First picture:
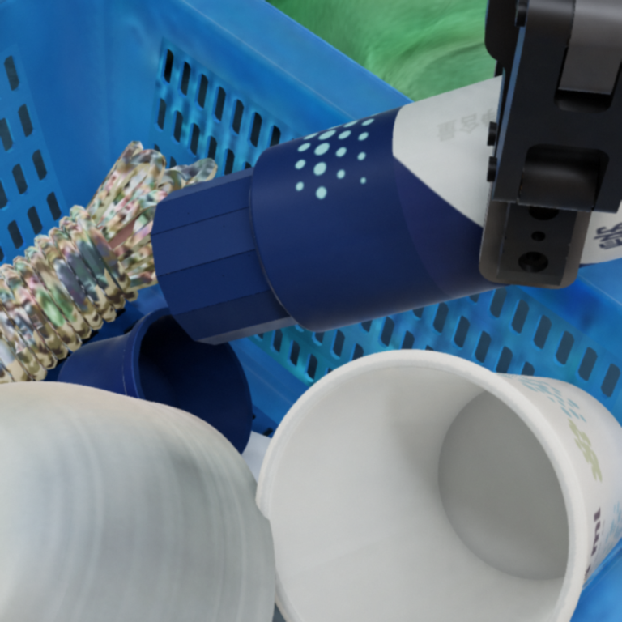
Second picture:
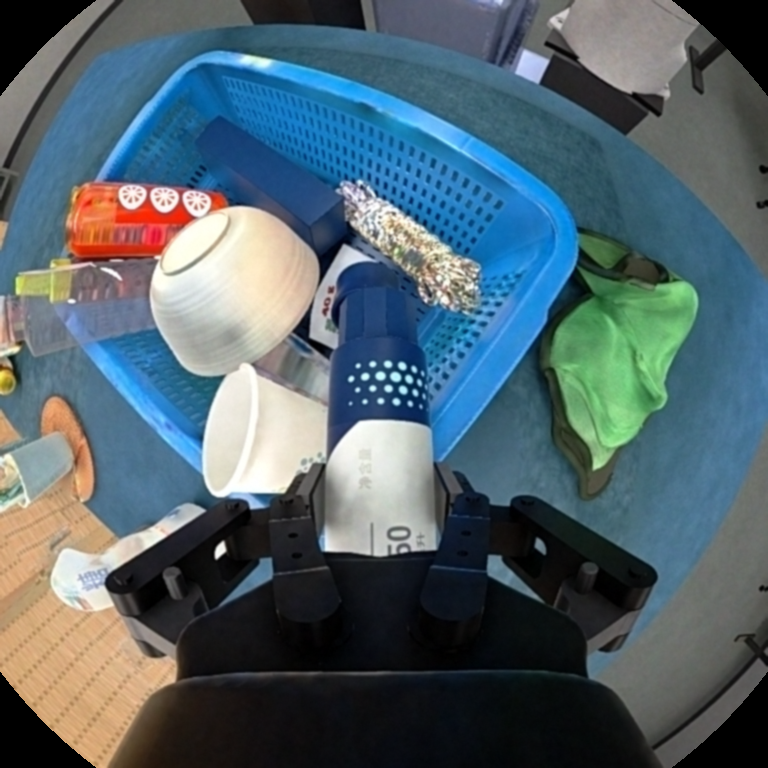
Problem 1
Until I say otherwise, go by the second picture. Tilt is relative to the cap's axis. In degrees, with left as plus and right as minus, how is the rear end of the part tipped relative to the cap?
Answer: -2°

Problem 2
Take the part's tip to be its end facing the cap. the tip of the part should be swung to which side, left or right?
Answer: right

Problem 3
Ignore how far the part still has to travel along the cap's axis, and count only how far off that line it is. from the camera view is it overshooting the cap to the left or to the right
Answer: to the right

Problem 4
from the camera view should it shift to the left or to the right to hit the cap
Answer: to the left

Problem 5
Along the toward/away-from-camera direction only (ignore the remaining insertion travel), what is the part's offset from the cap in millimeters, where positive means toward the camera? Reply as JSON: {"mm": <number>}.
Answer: {"mm": 30.0}

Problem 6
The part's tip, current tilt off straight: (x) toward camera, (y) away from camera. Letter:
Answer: x

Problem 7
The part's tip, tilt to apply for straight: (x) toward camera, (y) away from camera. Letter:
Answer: y

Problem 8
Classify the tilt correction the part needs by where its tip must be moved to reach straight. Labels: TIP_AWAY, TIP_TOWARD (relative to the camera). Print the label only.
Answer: TIP_AWAY
